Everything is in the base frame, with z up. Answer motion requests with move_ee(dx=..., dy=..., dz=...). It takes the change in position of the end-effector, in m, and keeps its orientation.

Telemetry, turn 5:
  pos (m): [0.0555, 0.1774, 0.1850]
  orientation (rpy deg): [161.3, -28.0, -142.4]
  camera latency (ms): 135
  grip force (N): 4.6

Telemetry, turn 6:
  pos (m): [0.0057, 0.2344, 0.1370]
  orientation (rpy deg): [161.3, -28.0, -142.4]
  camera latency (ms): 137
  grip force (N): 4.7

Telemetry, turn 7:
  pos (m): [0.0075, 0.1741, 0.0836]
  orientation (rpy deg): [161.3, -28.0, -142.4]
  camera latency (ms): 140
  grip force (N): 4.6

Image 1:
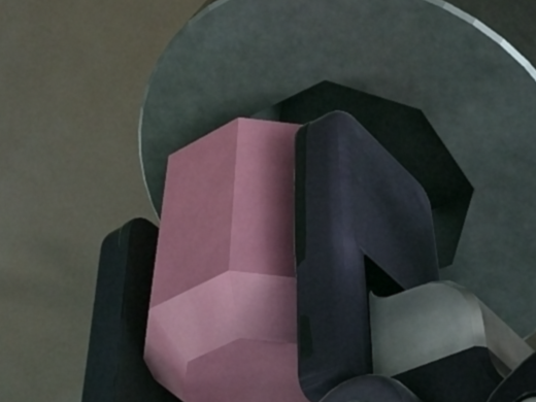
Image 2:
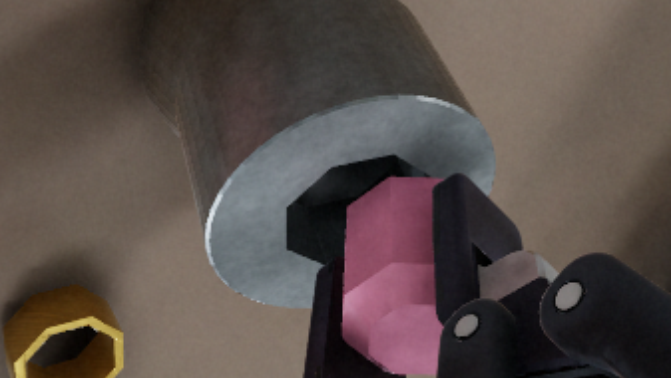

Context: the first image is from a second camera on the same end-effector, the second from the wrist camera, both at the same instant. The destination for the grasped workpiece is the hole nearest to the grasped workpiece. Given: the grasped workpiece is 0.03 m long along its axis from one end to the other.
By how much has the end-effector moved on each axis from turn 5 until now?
[-0.0480, -0.0033, -0.1014]
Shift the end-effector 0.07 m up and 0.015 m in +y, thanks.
move_ee(dx=0.0000, dy=0.0150, dz=0.0700)
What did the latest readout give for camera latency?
140 ms
